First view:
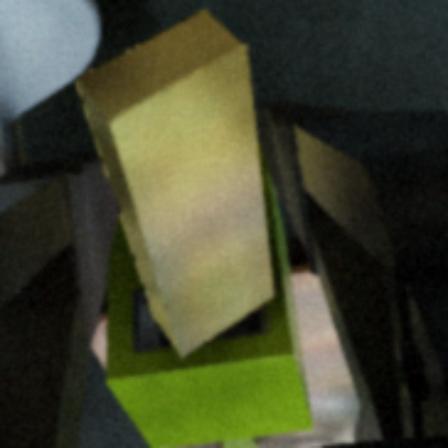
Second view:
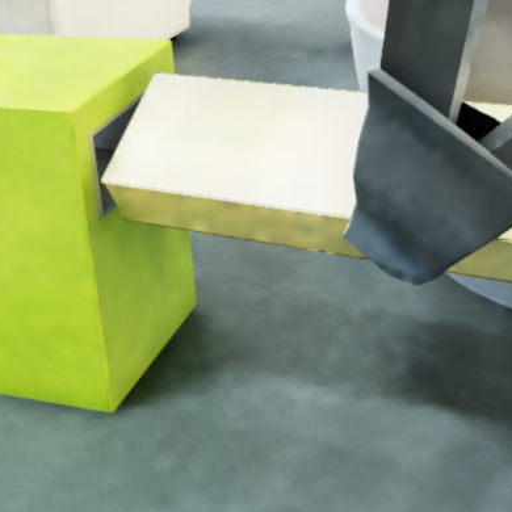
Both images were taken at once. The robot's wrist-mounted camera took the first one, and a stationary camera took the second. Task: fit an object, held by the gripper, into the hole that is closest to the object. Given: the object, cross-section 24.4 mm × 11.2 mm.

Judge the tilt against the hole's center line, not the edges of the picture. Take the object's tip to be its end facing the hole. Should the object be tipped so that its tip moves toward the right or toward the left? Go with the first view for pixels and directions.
Its tip should move toward the right.
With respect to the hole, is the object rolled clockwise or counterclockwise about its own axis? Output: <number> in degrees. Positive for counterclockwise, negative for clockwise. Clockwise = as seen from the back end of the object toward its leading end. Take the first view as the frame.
30
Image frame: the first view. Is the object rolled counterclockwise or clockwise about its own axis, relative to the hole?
counterclockwise
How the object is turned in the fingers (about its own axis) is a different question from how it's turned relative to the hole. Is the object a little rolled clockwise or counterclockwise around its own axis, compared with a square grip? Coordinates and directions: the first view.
counterclockwise
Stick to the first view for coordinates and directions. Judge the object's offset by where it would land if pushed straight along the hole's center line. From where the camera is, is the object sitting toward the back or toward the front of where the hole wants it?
front
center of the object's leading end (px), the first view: (214, 309)
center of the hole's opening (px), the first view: (198, 311)
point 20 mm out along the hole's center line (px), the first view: (179, 266)
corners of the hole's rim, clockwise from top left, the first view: (139, 292), (255, 275), (262, 331), (140, 348)
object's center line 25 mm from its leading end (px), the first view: (201, 247)
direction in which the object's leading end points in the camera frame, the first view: [0.13, 0.66, 0.74]
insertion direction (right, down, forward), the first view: [0.20, 0.63, 0.75]
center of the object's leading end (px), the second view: (138, 145)
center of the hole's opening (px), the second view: (132, 146)
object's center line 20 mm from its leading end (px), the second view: (243, 158)
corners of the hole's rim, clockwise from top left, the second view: (92, 136), (158, 85), (166, 154), (103, 212)
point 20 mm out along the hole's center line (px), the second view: (237, 153)
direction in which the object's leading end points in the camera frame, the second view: [-0.90, -0.16, 0.40]
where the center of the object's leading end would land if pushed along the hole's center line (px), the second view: (120, 144)
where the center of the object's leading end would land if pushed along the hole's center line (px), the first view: (217, 316)
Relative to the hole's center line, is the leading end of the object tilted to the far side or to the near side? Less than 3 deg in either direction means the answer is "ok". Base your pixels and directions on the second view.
far side
